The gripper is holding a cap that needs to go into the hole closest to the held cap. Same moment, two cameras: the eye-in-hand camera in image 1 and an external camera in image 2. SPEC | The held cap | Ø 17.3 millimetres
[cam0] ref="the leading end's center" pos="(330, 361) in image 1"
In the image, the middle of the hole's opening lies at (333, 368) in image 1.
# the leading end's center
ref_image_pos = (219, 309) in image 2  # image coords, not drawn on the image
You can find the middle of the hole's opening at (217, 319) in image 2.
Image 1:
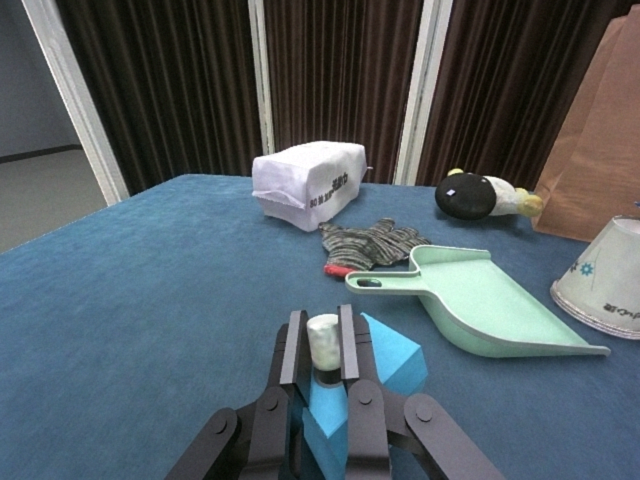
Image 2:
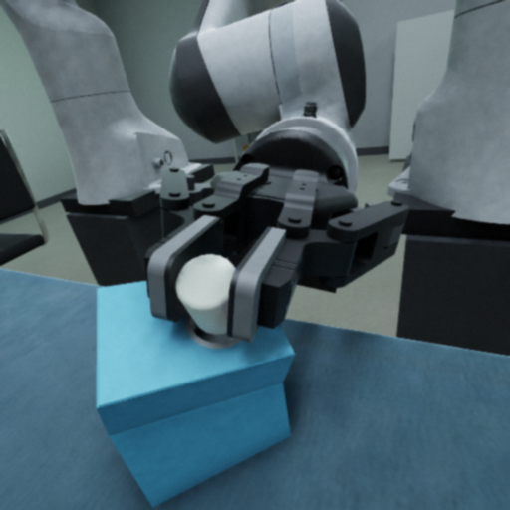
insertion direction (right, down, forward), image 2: [-0.15, 0.75, 0.65]
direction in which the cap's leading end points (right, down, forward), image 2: [0.08, 0.54, 0.84]
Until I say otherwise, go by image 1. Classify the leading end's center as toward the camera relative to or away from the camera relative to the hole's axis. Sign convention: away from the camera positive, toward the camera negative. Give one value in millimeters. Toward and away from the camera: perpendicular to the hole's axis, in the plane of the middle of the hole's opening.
-0.3
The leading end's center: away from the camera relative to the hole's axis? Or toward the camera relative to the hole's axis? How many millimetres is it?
toward, 0.3 mm
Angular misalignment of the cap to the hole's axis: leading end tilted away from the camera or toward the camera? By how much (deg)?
toward, 15.8°
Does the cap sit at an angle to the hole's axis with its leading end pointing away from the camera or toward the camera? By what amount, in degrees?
toward, 15.8°
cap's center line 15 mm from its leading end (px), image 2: (210, 289)
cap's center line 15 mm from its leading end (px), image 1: (325, 332)
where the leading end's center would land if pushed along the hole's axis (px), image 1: (333, 368)
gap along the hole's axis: 5.1 mm
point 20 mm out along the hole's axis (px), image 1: (321, 338)
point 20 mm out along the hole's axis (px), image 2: (221, 279)
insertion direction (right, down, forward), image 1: [0.33, 0.88, 0.35]
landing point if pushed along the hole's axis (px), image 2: (218, 319)
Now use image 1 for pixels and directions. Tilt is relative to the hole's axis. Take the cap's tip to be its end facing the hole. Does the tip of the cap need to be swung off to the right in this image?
Yes.
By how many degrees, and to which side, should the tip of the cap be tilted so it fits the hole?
13.8° to the right
